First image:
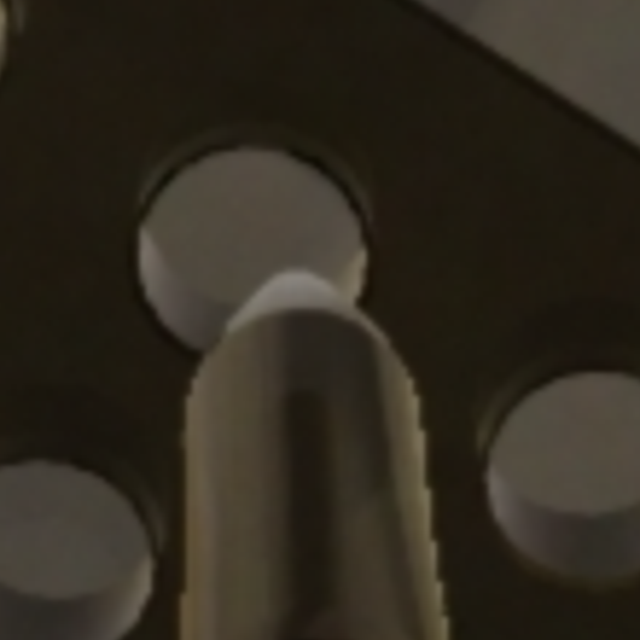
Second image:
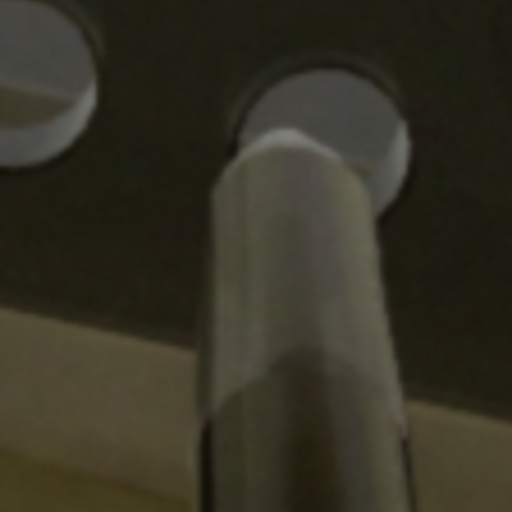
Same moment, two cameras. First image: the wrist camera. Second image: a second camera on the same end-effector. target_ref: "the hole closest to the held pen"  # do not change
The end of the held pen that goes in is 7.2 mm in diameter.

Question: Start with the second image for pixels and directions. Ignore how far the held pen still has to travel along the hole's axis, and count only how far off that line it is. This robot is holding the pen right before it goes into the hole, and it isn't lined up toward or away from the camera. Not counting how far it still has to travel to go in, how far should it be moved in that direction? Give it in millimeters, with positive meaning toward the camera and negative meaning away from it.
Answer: -1 mm

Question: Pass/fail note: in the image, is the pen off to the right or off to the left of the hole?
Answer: Off to the left
